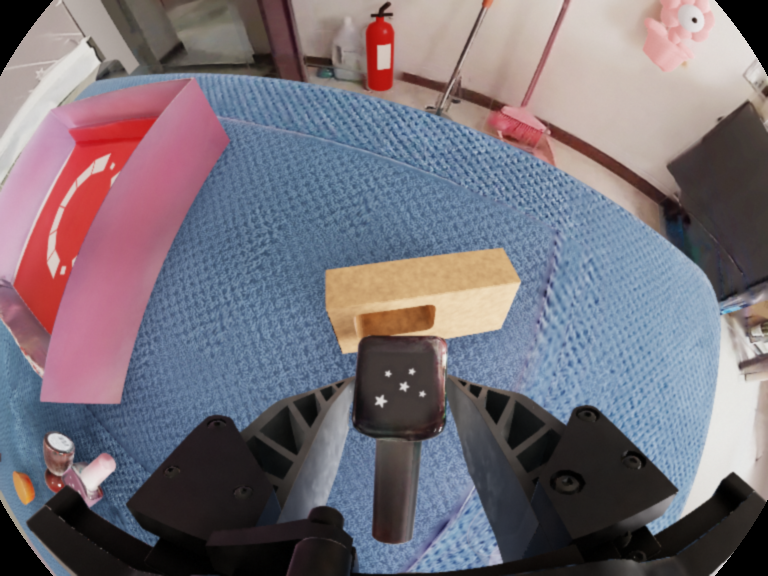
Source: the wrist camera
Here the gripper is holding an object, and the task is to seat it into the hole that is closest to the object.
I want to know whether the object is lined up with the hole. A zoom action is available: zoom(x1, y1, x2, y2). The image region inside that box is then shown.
zoom(250, 166, 660, 576)
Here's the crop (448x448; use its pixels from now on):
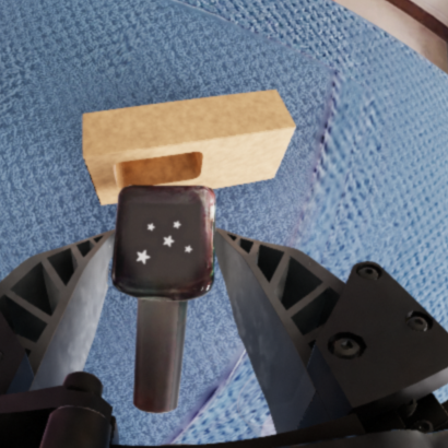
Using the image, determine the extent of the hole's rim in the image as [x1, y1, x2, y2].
[111, 150, 203, 189]
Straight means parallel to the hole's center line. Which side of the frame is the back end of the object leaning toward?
Left
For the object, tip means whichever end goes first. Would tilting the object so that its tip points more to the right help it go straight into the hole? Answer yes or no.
no
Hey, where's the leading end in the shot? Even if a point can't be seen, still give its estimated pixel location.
(168,192)
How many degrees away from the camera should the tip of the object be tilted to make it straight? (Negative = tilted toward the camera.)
14°
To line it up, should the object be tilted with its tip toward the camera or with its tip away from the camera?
Tilt it 14° with its tip away from the camera.
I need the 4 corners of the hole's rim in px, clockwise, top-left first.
(111,163), (203,150), (200,178), (118,189)
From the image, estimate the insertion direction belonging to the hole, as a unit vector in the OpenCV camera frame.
[-0.13, -0.75, 0.64]
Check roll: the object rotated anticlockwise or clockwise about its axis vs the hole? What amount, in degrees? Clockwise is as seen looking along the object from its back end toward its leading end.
8° anticlockwise
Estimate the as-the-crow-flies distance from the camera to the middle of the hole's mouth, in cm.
13.1 cm
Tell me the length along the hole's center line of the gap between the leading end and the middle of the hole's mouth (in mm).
12.4
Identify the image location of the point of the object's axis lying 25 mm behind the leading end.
(165,260)
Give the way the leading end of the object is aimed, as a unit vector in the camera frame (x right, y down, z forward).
[0.06, -0.90, 0.43]
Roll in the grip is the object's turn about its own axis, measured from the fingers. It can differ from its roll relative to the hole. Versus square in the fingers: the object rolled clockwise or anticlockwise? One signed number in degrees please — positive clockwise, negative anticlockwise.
-8
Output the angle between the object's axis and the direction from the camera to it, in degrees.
74
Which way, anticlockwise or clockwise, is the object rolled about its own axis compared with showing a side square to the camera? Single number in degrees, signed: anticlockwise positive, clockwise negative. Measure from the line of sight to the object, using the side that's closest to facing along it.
8
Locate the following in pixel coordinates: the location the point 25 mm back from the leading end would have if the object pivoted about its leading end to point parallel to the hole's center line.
(180,256)
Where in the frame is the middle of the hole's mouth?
(158,171)
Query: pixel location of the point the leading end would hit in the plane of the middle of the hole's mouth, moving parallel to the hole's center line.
(163,164)
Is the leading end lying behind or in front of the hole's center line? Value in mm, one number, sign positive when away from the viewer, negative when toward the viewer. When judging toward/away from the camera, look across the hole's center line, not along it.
-4.2
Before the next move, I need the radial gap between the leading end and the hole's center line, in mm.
4.7
